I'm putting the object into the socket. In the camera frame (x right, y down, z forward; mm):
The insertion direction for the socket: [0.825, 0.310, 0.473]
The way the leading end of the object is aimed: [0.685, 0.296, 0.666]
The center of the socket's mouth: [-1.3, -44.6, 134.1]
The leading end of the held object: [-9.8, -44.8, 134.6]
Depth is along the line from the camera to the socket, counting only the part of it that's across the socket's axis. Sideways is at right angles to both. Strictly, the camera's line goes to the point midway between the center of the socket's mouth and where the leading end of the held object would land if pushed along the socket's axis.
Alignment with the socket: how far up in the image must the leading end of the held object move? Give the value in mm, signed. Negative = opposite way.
4
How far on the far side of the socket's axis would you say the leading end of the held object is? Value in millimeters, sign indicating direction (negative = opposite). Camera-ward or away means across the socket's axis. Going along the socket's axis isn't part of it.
3
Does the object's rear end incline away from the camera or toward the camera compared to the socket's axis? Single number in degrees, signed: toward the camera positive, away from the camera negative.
12
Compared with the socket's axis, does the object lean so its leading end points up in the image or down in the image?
Down
